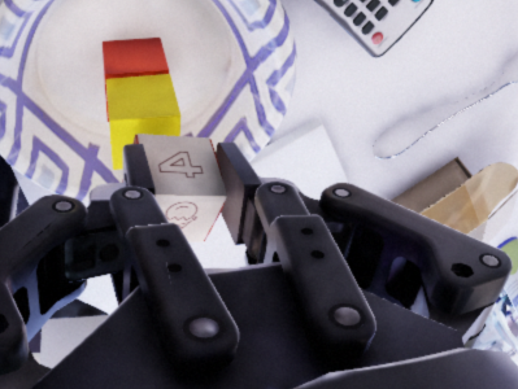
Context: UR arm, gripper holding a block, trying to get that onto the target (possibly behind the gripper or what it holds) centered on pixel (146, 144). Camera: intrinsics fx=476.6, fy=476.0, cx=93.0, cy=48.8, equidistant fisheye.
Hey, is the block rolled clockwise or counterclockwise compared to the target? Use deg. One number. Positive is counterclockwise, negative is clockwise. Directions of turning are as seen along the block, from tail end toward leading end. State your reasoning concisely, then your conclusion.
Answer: Across its leading end, its midline runs from (127, 159) to (200, 162)
Matched to the target, that would run from (127, 165) to (202, 156)
So it's rolled about 13° clockwise
Answer: -13

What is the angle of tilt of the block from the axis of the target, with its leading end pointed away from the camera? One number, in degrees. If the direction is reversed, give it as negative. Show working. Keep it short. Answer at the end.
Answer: Leading end at (165, 161)
20 mm back along its center line: (173, 200)
If it were straight, that would be at (172, 200)
The difference has a component of 0.3 px away from the camera
At about 1.69 px/mm, that's 0.3 / 1.69 = 0.2 mm
Its tail end leans asin(0.2 / 20) = 1° that way, so its leading end points toward the camera
Answer: -1

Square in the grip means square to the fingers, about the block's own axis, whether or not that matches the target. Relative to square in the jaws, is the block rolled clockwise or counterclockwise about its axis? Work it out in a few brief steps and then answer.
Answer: Across its leading end, its midline runs from (127, 159) to (200, 162)
Square in the fingers, that would run from (127, 162) to (201, 159)
So it's rolled about 8° clockwise
Answer: Clockwise

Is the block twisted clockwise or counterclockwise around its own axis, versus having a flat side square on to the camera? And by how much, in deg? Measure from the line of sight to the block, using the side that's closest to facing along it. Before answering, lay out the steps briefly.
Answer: Across its leading end, its midline runs from (127, 159) to (200, 162)
Square to the camera, that would run from (127, 168) to (202, 152)
So it's rolled about 22° clockwise
Answer: Clockwise, 22 degrees

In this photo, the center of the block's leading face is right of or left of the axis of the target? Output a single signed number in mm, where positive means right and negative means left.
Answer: 6.4

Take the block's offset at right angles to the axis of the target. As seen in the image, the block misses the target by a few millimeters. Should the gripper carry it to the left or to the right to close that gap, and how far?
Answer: To the left, 6.4 mm

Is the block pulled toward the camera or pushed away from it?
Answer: pulled

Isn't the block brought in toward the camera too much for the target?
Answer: Yes
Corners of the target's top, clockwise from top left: (108, 121), (181, 114), (179, 164), (113, 170)
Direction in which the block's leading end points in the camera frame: [-0.04, -0.55, 0.84]
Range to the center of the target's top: 20.0 cm
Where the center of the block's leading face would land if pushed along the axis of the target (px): (160, 135)
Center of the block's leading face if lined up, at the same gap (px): (150, 170)
